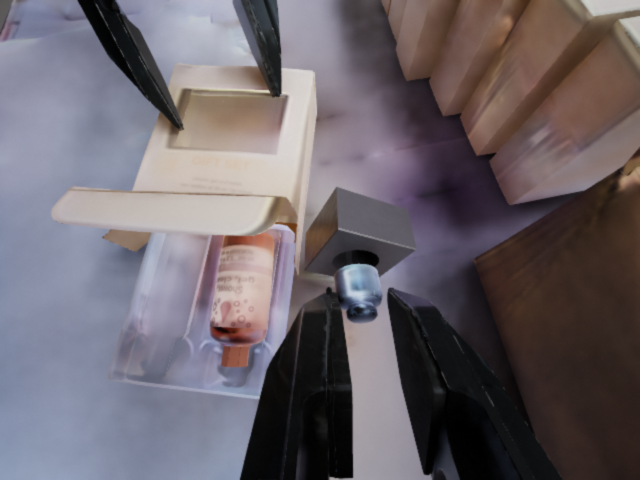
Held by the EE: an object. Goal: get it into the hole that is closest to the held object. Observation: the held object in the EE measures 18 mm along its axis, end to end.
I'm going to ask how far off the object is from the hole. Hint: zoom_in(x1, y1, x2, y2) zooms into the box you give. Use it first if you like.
zoom_in(290, 230, 420, 360)
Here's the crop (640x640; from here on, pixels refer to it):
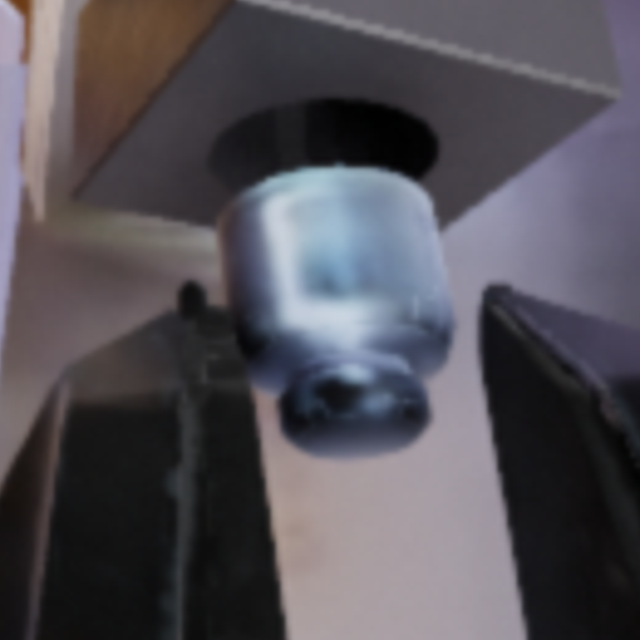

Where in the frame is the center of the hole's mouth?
[322, 157]

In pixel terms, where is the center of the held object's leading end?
[323, 220]

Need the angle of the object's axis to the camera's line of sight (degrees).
61

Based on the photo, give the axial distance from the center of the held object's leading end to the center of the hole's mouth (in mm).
6

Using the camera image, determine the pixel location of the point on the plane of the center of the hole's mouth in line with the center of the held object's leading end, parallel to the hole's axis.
[318, 152]

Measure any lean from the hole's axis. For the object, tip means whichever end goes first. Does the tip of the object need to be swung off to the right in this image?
Yes.

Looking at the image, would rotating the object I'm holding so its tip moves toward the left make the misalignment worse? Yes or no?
Yes

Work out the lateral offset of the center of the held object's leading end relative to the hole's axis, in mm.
1
